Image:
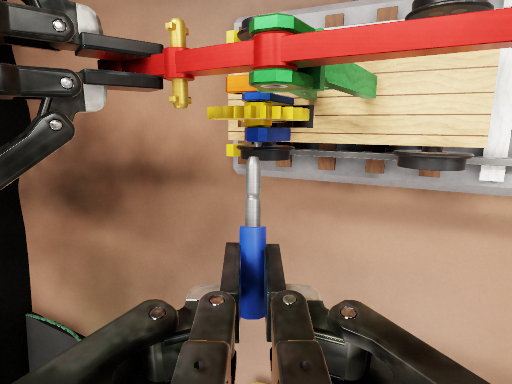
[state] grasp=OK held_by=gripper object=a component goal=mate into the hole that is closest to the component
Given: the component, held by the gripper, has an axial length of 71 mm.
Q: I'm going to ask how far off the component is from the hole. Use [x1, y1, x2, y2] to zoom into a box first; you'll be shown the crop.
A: [140, 50, 320, 230]
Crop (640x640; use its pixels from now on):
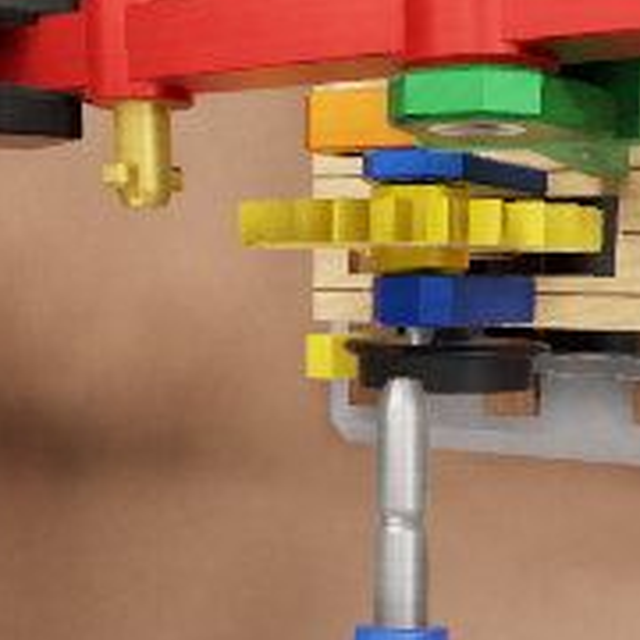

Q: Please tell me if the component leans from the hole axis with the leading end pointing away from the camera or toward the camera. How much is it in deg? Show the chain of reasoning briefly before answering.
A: If it were straight, the component would be seen about 95° from end-on
It's seen about 83° from end-on
Its rear end leans 95 - 83 = 12° toward the camera, so its leading end points away from the camera
Answer: away, 12°

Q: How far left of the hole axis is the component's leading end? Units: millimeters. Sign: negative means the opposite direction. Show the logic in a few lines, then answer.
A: Leading end at (403, 381), hole at (476, 128)
Gap along the axis ≈ 31.1 mm
Pushed straight in, it lands at (405, 127)
Its miss has a component of 71.3 px left
Scale that way ≈ 8.13 px/mm
Offset = 71.3 / 8.13 = 8.8 mm
Answer: 8.8
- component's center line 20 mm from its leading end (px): (402, 537)
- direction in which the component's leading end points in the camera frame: [0.01, -1.00, 0.02]
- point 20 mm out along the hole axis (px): (473, 293)
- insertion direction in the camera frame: [0.01, -0.98, -0.19]
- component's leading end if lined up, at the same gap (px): (472, 381)
